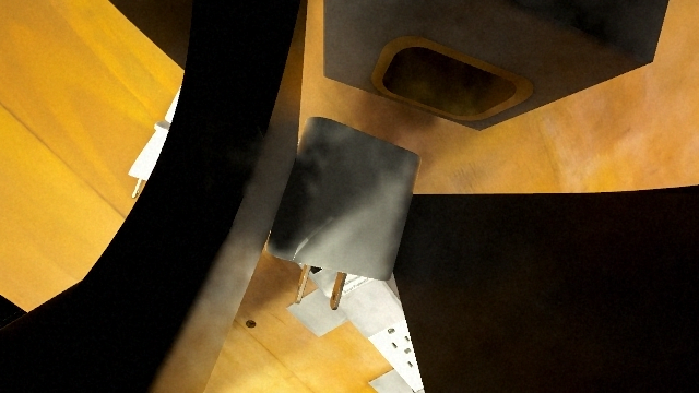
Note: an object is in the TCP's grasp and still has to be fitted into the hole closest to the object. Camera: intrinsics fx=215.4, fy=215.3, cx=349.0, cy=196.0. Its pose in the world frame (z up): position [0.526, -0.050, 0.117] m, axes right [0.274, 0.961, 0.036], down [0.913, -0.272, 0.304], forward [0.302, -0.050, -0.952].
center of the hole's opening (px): (442, 88)
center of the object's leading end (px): (360, 146)
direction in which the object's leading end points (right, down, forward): [0.28, -0.96, 0.09]
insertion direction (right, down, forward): [0.27, -0.96, 0.02]
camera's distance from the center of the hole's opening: 10.2 cm
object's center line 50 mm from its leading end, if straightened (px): (323, 279)
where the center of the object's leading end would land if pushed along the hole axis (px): (385, 61)
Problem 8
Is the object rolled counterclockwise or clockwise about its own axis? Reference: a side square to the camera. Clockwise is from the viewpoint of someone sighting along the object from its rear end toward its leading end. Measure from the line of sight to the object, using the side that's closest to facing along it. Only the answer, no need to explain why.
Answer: clockwise
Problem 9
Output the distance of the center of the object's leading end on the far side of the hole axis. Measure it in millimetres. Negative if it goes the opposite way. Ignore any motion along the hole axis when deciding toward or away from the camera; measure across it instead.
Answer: -9.2
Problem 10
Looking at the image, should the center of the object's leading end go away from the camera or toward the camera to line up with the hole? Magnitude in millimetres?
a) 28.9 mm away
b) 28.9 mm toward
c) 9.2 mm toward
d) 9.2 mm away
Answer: d
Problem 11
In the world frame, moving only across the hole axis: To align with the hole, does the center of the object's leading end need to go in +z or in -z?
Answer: -z
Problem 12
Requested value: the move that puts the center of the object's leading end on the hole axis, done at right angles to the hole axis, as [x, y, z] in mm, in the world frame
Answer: [14.4, 20.5, -2.7]
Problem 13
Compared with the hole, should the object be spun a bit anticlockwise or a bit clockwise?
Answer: anticlockwise
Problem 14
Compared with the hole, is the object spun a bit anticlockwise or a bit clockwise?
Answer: clockwise
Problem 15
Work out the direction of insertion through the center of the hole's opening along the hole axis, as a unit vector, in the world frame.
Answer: [-0.80, 0.52, -0.30]
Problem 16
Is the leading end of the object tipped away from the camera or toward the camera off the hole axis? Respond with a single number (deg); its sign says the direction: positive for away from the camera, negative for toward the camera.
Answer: 3.9
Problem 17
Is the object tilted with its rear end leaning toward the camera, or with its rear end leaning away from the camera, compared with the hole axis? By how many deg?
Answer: toward, 3.9°
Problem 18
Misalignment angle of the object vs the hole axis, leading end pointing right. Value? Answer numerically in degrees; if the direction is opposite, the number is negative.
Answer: -0.3
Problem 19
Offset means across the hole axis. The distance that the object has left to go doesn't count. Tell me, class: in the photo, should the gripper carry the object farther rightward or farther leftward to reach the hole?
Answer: It should carry it farther rightward.
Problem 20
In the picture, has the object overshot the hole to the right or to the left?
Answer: It has overshot to the left.
